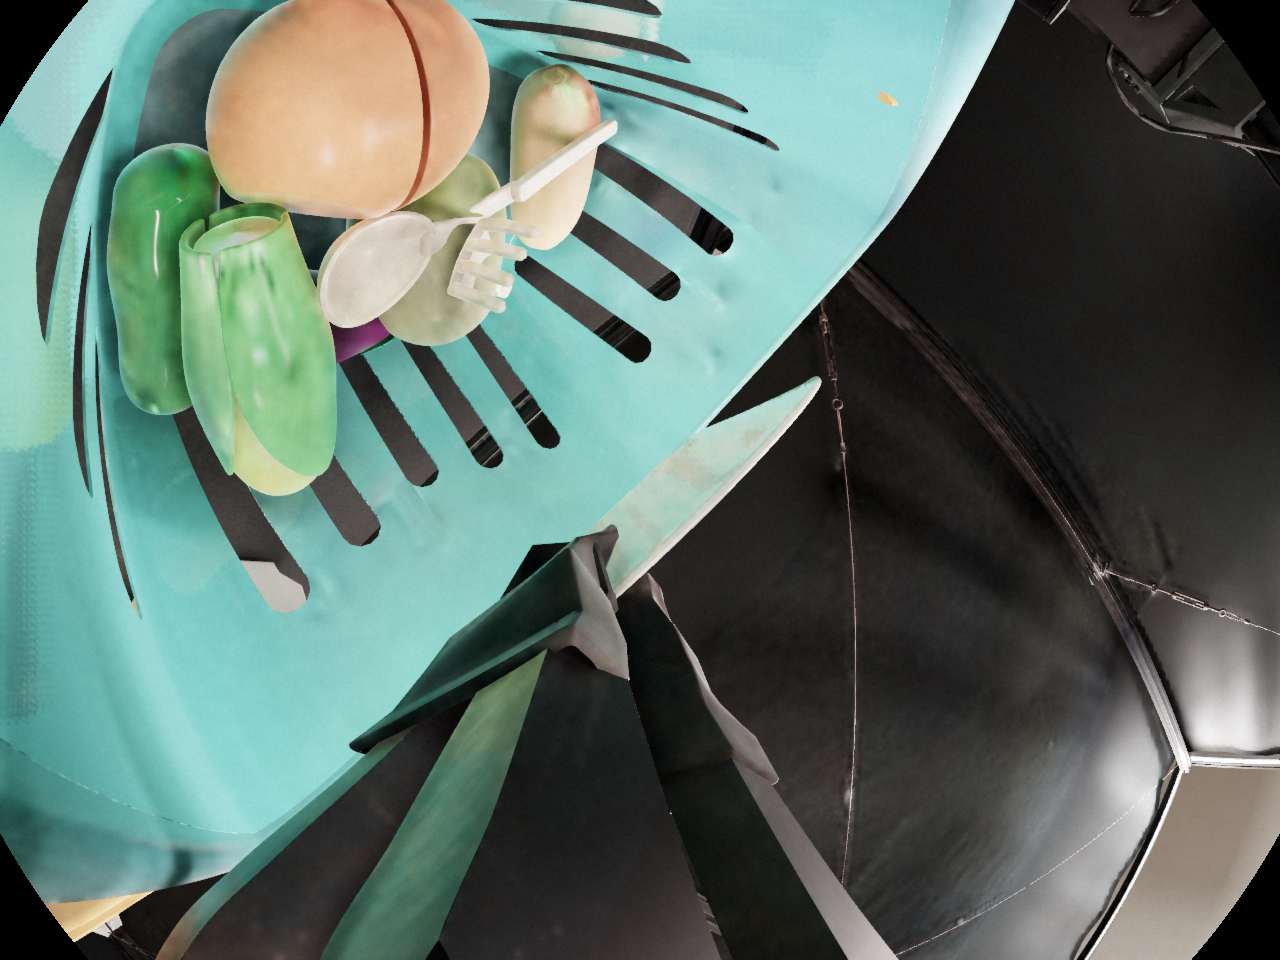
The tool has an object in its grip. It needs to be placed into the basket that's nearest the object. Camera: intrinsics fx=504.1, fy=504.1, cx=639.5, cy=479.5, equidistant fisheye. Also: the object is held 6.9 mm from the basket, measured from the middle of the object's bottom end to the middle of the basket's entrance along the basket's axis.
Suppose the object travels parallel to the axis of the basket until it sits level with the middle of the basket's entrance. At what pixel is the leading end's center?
(596,485)
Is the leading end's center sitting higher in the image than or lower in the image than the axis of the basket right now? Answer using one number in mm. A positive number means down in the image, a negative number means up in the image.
+17.9
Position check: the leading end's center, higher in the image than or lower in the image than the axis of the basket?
lower
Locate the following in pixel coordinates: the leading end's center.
(619,507)
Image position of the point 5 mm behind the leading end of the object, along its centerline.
(635,524)
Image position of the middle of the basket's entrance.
(653,431)
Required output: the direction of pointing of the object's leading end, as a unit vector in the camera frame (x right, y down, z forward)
[-0.68, -0.73, 0.04]
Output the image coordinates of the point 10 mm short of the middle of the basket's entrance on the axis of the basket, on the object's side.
(684,460)
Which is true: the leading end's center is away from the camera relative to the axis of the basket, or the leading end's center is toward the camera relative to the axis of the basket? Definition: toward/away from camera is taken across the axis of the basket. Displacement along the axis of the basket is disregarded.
toward
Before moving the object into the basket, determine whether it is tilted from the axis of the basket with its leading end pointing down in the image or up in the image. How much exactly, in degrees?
up, 3°
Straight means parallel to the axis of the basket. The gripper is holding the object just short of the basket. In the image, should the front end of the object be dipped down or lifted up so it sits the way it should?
down
